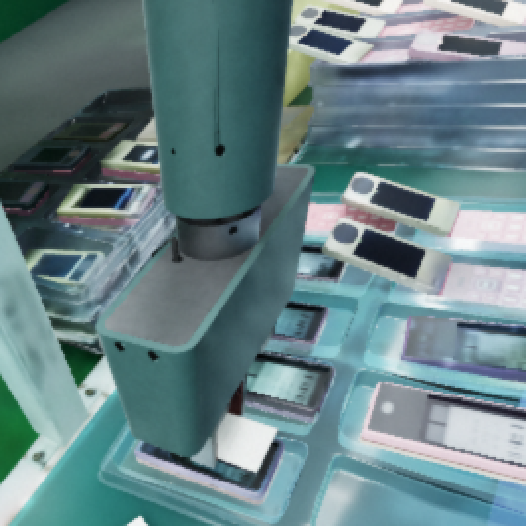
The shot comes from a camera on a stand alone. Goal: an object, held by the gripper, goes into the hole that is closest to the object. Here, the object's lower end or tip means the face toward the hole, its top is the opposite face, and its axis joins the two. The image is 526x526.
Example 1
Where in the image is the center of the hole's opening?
x=224, y=452

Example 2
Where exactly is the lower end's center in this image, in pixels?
x=223, y=438

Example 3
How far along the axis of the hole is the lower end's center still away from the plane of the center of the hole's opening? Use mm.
Unclear from this far: probably 2 to 36 mm. A closer look would settle it.

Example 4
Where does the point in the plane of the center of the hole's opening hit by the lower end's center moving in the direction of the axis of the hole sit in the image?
x=223, y=444

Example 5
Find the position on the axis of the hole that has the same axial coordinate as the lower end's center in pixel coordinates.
x=224, y=445

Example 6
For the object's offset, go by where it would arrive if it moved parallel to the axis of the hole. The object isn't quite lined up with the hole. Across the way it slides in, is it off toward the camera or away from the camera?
away

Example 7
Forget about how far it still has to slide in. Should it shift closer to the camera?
Yes

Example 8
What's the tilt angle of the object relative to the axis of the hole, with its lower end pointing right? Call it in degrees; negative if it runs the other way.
-2

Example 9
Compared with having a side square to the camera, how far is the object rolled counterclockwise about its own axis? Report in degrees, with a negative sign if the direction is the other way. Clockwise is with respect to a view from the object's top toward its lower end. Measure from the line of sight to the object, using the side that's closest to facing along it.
-23

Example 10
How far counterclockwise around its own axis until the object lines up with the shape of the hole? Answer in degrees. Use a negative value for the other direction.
2
